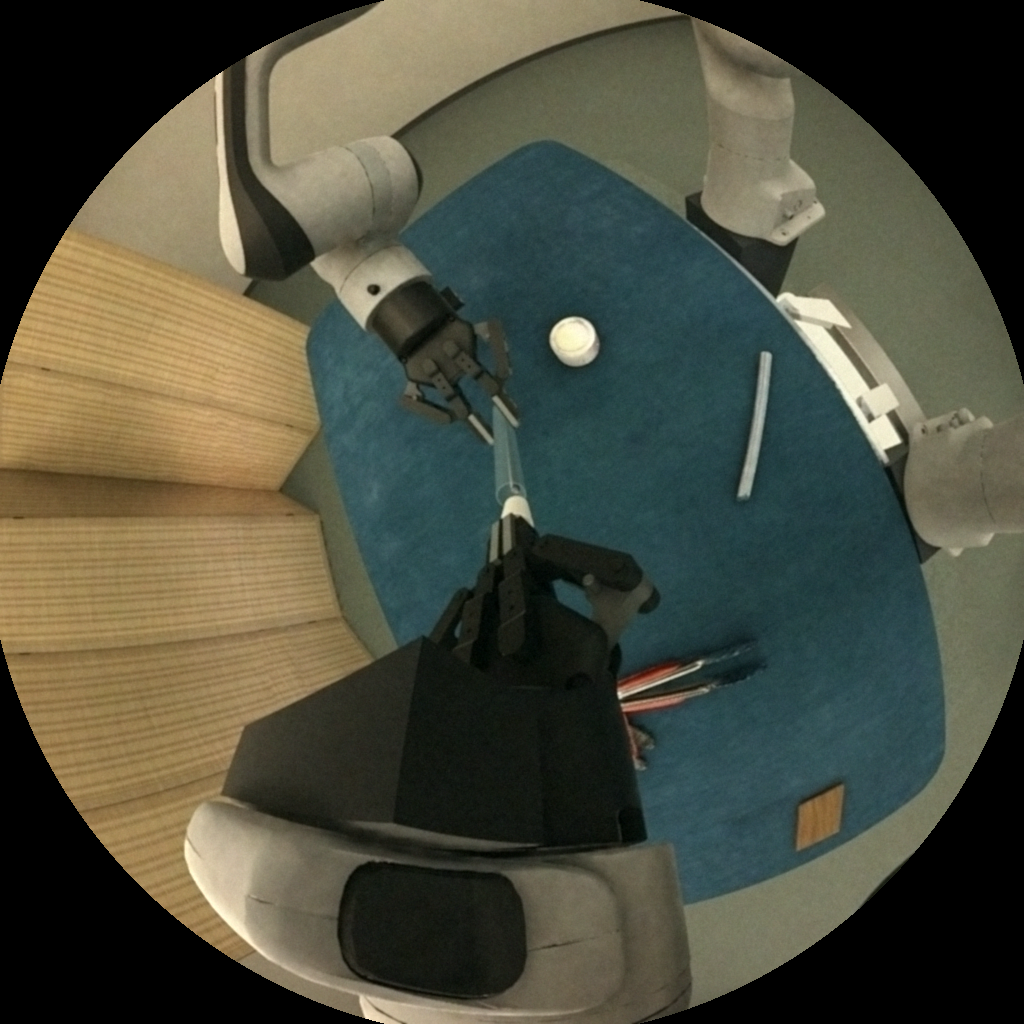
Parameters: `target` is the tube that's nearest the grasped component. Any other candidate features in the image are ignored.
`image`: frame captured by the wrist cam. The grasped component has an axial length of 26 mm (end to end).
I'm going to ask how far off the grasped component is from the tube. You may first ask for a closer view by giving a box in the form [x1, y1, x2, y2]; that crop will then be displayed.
[460, 440, 560, 540]
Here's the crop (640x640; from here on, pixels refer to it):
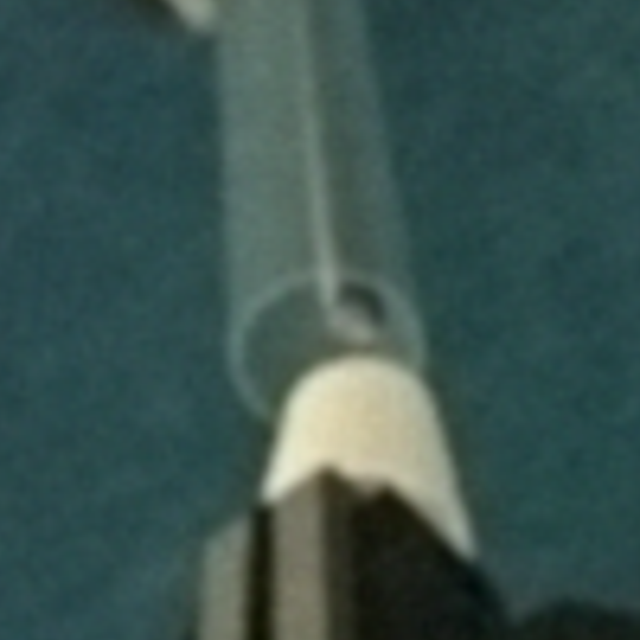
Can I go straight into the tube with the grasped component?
Not yet. Tilt the grasped component's tail end 4.0° to the right, pivoting on its leading end. Move the grasped component 0.0027 m to the left and 0.0006 m toward the viewer. Then guide it straight in.
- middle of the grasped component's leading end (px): (361, 419)
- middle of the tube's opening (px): (328, 355)
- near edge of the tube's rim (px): (319, 281)
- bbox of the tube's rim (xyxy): [243, 281, 412, 427]
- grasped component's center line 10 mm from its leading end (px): (361, 471)
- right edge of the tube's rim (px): (414, 345)
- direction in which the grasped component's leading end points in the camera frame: [0.01, -0.54, 0.84]
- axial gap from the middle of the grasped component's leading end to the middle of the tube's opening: 0.0126 m
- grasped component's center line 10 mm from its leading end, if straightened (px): (368, 472)
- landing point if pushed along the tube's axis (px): (353, 357)
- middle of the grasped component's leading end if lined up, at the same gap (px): (335, 417)
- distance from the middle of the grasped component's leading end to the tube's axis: 0.0027 m
